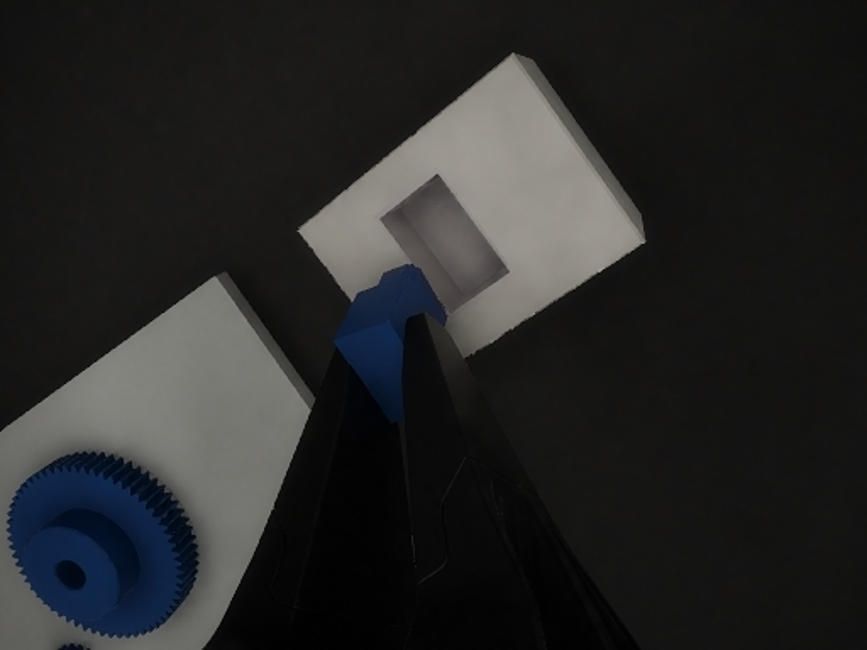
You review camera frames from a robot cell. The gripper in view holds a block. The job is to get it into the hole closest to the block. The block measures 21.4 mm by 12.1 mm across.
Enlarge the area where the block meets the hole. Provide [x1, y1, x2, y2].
[230, 150, 600, 520]
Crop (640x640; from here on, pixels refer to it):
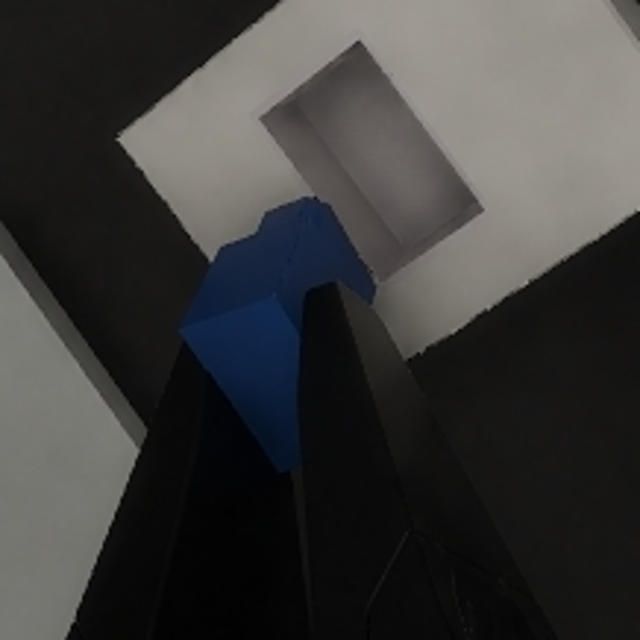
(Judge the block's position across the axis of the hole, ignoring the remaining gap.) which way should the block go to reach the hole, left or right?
right
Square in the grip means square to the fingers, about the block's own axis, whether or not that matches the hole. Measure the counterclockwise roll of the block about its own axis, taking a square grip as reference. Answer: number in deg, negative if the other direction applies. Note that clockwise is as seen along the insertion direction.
-0.7
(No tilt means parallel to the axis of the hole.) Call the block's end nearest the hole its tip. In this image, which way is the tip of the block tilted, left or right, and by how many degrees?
Left, 2.2 degrees
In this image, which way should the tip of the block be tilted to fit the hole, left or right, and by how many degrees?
Right, 2.2 degrees
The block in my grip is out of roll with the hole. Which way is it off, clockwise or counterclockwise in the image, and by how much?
Clockwise, by 13.7°.
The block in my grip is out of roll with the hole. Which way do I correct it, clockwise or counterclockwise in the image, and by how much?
Counterclockwise, by 13.7°.
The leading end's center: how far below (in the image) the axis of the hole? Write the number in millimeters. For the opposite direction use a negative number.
10.9
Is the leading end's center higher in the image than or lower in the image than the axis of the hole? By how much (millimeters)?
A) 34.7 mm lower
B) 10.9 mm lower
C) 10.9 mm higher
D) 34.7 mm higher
B
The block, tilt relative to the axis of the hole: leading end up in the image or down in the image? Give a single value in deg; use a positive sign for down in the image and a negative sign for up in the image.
-17.1
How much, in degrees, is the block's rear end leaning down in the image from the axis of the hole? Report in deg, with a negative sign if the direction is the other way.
17.1
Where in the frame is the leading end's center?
[325, 256]
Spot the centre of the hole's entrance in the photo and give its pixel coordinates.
[370, 164]
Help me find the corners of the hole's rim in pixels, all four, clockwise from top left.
[258, 118], [360, 38], [485, 211], [380, 283]
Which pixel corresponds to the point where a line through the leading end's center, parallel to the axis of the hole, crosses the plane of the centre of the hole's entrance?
[334, 247]
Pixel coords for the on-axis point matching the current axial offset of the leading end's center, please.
[363, 170]
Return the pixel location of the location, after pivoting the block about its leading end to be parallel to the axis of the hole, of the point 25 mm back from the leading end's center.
[266, 317]
